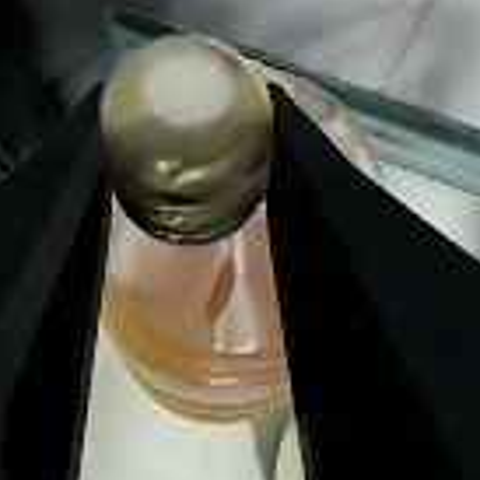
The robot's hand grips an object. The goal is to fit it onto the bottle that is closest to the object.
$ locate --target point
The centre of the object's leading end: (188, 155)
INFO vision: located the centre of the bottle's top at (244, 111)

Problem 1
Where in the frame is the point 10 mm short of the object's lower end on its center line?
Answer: (187, 132)
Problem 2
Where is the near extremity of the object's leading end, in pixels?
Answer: (175, 246)
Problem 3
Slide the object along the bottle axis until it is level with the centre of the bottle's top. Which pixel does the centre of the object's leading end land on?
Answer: (187, 166)
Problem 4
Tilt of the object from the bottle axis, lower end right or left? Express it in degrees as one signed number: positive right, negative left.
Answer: 1
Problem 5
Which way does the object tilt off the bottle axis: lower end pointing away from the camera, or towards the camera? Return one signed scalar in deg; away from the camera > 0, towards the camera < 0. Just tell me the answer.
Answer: -1
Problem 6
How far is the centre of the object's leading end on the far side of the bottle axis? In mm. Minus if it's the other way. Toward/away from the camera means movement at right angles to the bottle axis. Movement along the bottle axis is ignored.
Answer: -11.9
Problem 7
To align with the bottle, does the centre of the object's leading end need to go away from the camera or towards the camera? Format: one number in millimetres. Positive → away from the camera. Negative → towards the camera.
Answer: 11.9
